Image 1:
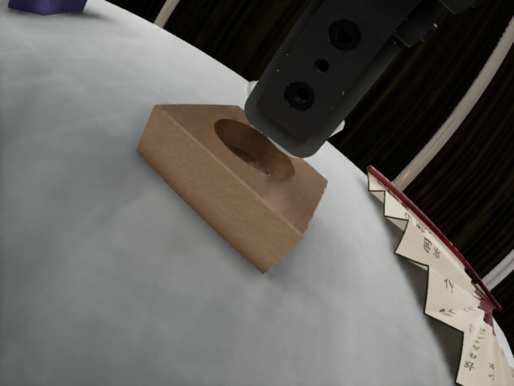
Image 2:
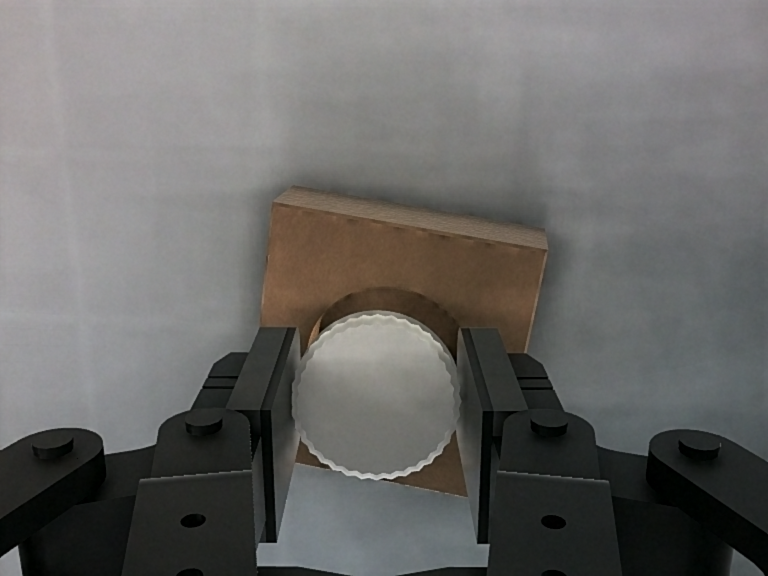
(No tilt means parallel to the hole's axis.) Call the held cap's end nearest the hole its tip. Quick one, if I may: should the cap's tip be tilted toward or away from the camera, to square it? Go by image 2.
Toward

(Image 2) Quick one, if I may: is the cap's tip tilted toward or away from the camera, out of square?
Away
